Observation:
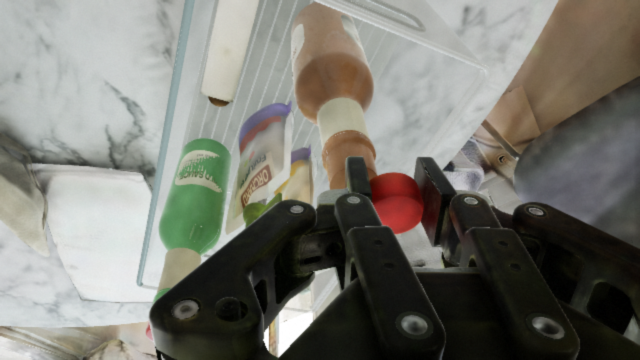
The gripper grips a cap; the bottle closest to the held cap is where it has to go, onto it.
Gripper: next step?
Swing the cap's rear end 4° to the right, pivoting on its leading end. Shift the cap 0.014 m to the left and 0.001 m further from the camera. Then guide it straight on.

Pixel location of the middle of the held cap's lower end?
(389, 194)

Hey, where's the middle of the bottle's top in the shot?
(354, 185)

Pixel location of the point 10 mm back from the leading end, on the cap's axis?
(392, 211)

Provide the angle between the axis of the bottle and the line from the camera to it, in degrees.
44

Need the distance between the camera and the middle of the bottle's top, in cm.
17.9 cm

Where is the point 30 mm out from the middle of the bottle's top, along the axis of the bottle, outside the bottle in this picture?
(363, 236)

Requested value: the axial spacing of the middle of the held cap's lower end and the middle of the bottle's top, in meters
0.012

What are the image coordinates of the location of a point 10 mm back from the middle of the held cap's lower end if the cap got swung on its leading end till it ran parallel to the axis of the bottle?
(394, 211)

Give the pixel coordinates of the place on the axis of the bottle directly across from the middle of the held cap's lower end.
(357, 203)

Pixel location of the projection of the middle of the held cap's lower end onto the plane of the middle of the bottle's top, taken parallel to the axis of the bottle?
(384, 175)

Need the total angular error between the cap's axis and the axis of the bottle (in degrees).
4
